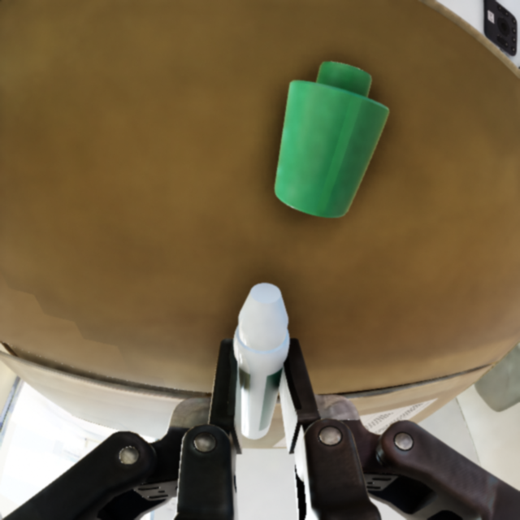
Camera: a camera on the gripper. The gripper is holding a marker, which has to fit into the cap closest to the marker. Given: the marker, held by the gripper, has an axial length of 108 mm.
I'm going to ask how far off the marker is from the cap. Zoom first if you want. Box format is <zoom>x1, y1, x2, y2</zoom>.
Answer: <zoom>130, 150, 450, 470</zoom>
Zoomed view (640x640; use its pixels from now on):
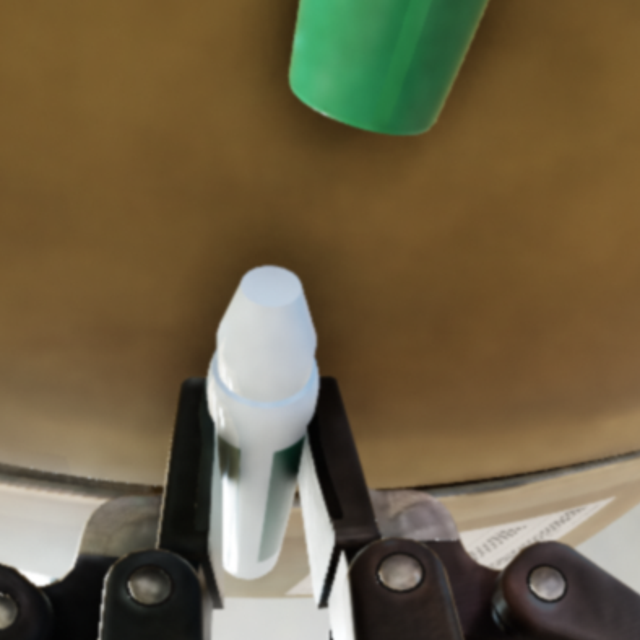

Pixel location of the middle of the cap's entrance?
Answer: (362, 98)

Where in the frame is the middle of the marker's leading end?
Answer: (271, 285)

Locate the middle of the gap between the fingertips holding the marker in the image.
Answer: (257, 413)

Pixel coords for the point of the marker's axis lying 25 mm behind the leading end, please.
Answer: (261, 396)

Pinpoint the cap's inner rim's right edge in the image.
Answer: (427, 119)

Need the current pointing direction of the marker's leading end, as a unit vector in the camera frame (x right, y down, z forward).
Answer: [0.05, -0.82, -0.57]

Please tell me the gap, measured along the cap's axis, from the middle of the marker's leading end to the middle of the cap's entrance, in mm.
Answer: 27

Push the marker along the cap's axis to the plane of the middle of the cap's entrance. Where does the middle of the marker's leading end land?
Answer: (322, 94)

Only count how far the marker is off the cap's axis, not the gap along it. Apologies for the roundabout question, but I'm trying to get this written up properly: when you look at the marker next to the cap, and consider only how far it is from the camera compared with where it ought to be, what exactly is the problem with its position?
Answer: It's too close to the camera

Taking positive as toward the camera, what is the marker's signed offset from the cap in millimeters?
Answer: +2 mm

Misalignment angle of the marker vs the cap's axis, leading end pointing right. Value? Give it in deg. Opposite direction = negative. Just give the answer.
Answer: -8

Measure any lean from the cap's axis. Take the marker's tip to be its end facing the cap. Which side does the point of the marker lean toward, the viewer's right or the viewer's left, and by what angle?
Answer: The viewer's left, 8°

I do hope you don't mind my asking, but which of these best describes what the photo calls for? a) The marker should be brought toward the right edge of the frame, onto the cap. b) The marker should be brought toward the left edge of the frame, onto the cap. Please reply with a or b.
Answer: a
